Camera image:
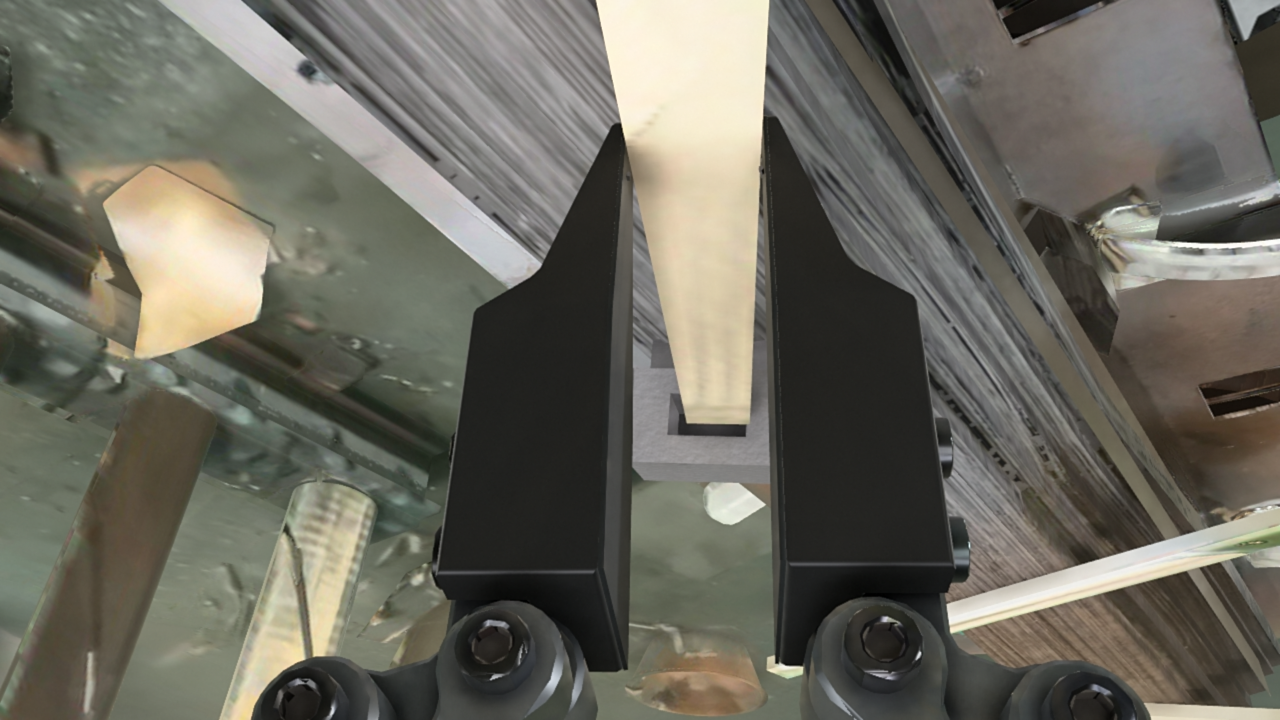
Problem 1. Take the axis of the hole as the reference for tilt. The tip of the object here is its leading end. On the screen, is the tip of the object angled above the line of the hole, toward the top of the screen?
No

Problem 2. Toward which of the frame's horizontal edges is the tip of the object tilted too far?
Toward the bottom edge

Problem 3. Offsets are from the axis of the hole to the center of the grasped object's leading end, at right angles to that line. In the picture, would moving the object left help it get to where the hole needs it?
Yes

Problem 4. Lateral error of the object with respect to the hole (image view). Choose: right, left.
Right

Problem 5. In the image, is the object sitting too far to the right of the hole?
Yes
